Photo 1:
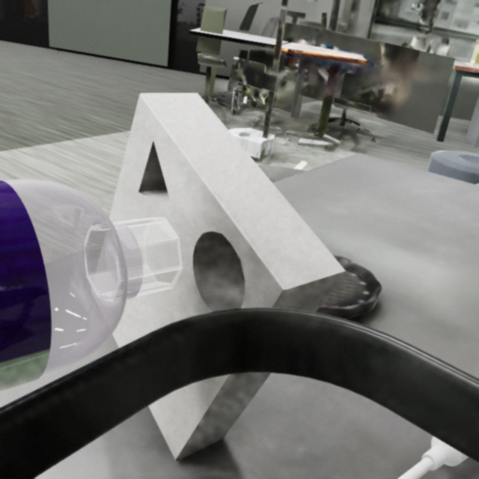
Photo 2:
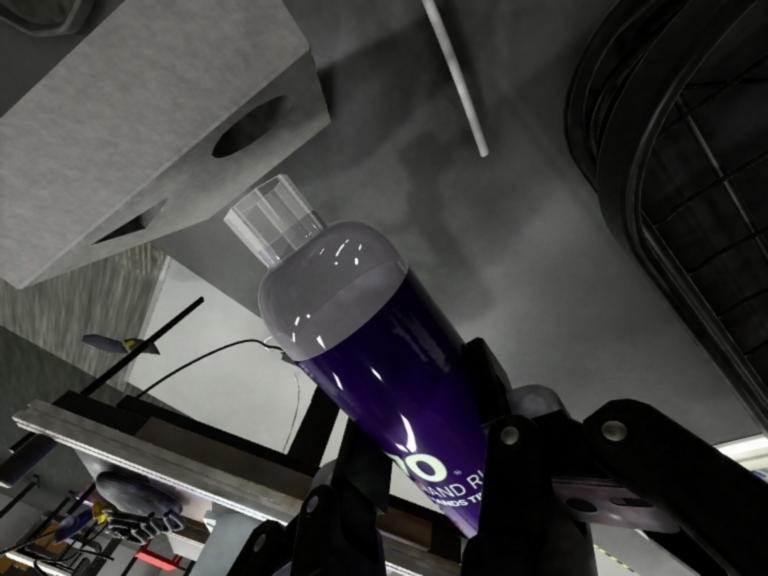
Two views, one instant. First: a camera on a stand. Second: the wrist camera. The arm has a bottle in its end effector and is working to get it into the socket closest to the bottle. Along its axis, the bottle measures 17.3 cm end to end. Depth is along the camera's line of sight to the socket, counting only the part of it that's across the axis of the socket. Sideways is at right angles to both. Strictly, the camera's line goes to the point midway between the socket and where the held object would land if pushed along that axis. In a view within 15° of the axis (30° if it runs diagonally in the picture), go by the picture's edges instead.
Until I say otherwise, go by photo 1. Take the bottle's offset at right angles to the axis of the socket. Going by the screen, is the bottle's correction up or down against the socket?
The correction is down on the screen.
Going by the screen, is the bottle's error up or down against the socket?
The error is up on the screen.
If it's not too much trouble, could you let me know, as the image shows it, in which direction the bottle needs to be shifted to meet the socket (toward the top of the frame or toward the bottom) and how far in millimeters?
Toward the bottom of the frame, 10.0 mm
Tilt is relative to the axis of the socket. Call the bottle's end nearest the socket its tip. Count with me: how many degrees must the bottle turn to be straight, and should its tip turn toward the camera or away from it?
4 degrees, toward the camera.
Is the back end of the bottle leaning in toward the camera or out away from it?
toward
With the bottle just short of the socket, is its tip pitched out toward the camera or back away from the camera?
Back away from the camera
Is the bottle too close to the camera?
No.
